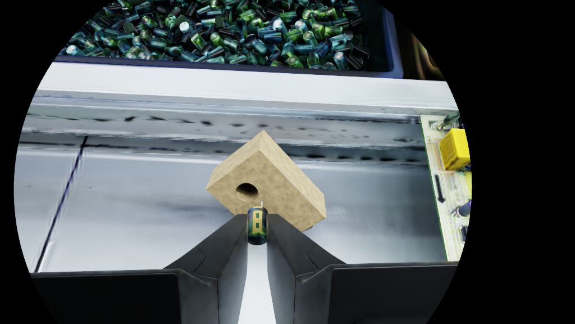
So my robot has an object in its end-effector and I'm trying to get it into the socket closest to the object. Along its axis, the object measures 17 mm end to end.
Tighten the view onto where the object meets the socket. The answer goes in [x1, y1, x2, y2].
[200, 140, 310, 250]
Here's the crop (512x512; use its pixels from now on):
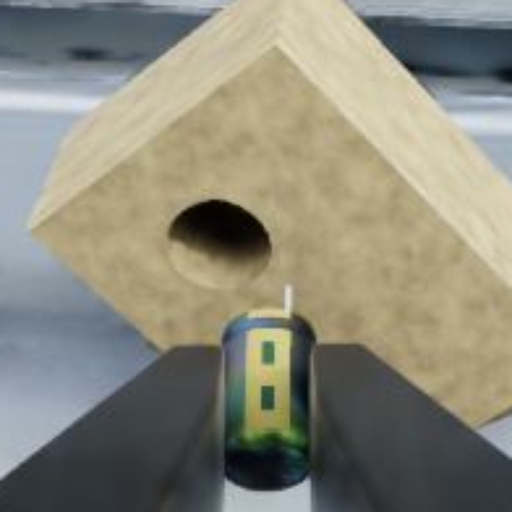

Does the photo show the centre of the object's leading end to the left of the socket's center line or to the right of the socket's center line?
Right

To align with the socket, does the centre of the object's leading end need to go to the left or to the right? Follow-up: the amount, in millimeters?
5.6 mm left

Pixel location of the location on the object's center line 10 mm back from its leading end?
(268, 391)

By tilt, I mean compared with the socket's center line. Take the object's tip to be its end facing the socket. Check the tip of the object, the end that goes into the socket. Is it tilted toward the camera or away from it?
Toward the camera

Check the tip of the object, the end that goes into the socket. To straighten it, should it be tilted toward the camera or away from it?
Away from it

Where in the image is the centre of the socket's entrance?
(218, 245)

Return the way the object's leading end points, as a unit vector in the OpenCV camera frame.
[-0.06, -0.66, 0.75]

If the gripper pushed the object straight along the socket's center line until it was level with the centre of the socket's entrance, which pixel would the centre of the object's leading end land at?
(278, 248)

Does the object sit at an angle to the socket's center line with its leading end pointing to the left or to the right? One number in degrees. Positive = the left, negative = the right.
7.0

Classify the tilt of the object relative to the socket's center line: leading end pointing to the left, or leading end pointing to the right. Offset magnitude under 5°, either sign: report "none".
Left

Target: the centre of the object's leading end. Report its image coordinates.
(269, 300)
